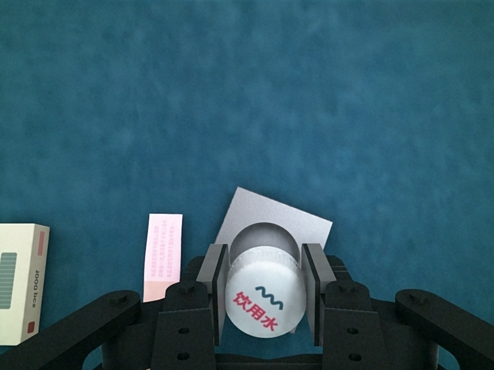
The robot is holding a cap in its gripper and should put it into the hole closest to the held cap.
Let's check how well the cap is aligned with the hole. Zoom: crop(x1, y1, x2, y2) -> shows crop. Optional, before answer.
crop(160, 160, 370, 370)
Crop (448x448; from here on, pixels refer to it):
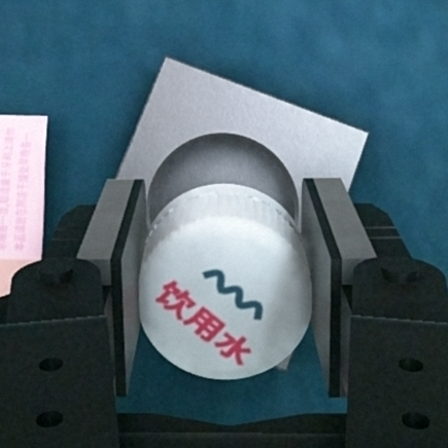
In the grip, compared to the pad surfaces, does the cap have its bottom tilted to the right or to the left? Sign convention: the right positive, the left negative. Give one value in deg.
0.2
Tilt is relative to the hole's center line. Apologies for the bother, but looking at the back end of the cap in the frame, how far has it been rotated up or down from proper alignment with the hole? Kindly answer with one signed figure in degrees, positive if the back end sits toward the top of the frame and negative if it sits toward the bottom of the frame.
-24.5°
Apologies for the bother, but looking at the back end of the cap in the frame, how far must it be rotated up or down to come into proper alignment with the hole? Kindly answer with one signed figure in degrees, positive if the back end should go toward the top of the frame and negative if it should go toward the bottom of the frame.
+24.5°
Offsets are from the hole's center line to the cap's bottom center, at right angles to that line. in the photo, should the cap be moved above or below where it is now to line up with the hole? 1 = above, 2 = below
1
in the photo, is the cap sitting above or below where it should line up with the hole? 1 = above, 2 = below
2
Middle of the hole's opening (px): (222, 208)
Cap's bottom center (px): (223, 260)
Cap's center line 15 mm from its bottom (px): (224, 299)
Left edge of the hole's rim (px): (146, 208)
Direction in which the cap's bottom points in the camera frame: [0.04, -0.21, 0.98]
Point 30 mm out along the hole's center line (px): (224, 202)
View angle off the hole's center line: 2.4 degrees
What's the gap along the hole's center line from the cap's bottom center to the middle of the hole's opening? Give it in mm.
Can't tell exactly from nearly end-on: about 12 to 32 mm. A look from the side would settle it.
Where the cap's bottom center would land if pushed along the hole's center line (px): (222, 258)
